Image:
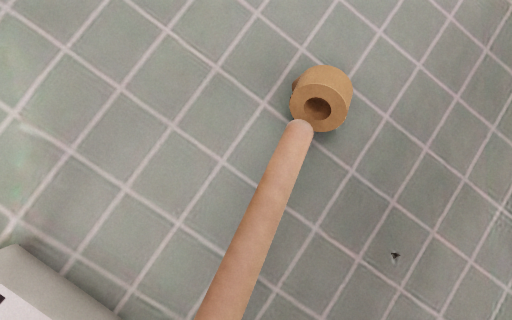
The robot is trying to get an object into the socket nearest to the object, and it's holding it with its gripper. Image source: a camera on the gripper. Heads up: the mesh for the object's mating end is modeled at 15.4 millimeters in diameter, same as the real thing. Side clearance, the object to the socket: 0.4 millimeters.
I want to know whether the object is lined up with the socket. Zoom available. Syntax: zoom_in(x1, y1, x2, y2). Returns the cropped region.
zoom_in(220, 60, 360, 200)
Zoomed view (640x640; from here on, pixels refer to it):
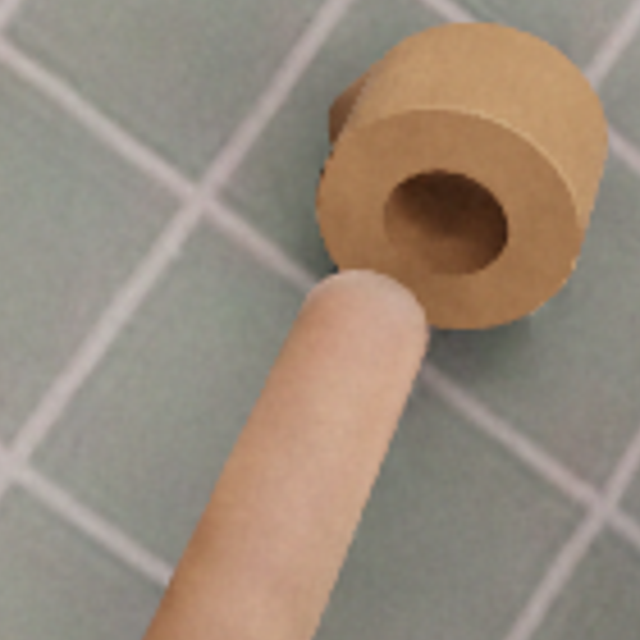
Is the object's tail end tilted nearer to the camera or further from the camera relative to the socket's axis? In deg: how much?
further, 1.1 degrees
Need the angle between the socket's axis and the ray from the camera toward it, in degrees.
37.2 degrees
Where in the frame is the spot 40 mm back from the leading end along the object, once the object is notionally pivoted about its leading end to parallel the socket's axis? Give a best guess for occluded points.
[273, 545]
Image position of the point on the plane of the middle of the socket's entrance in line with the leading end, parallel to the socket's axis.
[412, 209]
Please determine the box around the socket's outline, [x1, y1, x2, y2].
[382, 171, 508, 276]
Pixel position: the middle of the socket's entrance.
[444, 224]
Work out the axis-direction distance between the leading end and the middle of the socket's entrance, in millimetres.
21 mm
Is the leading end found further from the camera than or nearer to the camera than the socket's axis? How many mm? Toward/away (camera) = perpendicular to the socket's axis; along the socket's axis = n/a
0 mm
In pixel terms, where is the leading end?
[372, 308]
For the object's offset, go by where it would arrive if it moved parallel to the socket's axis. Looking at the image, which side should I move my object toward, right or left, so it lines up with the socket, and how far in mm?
Right, 4 mm
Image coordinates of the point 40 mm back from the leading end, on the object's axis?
[268, 548]
